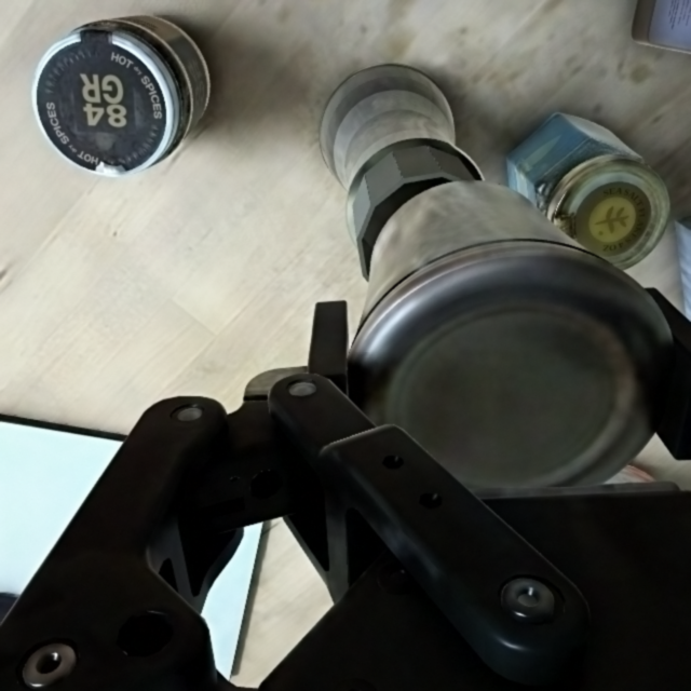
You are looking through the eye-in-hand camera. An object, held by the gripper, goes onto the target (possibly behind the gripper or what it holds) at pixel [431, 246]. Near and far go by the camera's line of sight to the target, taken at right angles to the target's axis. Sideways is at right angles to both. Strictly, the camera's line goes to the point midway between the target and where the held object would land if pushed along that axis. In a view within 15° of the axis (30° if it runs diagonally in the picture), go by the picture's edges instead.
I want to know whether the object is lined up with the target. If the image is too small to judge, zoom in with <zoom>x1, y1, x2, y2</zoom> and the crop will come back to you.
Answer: <zoom>270, 90, 630, 450</zoom>
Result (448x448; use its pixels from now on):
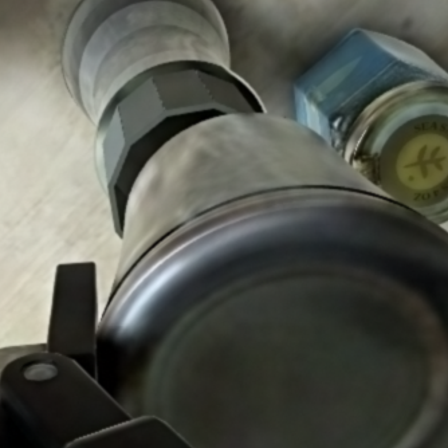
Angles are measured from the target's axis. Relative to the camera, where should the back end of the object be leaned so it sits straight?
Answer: Toward the camera
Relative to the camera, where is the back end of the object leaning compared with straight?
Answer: Away from the camera
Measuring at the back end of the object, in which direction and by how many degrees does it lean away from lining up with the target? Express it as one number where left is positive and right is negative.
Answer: +3.0°
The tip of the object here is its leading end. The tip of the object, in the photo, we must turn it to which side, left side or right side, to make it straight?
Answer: left
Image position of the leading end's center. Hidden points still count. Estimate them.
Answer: (238,220)
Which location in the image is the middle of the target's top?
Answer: (200,194)
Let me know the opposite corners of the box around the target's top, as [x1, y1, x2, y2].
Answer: [108, 102, 291, 279]
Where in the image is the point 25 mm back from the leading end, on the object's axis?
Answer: (258,278)
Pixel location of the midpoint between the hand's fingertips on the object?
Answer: (257,290)
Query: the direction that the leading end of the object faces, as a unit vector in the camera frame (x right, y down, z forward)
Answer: [-0.01, -0.53, 0.84]
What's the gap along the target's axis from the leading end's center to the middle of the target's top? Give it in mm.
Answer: 18.2 mm
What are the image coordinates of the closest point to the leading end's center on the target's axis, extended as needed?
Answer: (211,222)
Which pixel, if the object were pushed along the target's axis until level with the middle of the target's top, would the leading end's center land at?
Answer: (224,192)
